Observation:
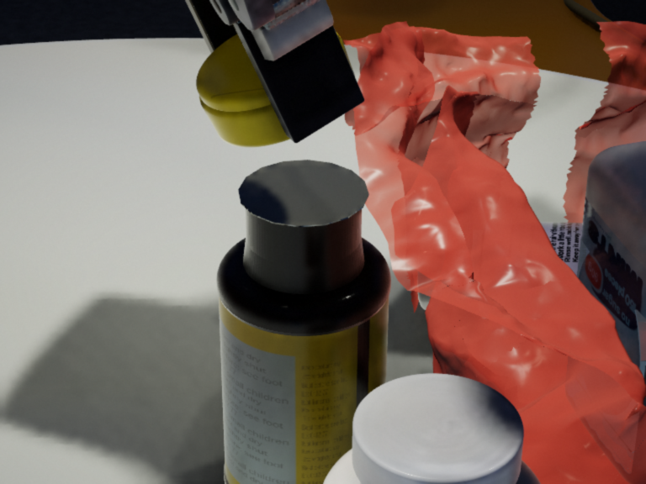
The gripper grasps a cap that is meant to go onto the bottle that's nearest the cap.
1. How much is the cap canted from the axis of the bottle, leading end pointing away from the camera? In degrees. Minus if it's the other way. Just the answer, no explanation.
3.4
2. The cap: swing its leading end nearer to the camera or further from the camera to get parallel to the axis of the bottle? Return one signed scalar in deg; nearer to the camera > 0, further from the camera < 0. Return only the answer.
3.4
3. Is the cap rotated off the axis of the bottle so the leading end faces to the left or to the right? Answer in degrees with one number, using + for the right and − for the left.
21.1
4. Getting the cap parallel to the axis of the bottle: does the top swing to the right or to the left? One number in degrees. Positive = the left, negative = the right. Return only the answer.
-21.1
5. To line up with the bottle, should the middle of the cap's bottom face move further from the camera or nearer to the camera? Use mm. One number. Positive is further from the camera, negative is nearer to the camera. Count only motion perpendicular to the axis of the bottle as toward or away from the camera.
2
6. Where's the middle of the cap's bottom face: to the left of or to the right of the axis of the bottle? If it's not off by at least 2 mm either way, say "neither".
Left
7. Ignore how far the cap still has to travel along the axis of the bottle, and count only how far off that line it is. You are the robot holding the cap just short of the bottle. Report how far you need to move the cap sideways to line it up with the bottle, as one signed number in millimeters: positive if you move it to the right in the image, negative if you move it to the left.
+5 mm
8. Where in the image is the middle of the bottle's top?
(303, 191)
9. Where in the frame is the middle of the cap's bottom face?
(284, 101)
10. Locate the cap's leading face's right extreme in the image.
(355, 77)
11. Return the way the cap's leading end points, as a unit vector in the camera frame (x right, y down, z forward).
[0.35, 0.76, 0.55]
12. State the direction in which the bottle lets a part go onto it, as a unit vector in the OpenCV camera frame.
[0.00, 0.85, 0.53]
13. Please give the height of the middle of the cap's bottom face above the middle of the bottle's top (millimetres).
29
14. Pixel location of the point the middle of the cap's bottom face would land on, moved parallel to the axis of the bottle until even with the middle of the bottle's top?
(285, 195)
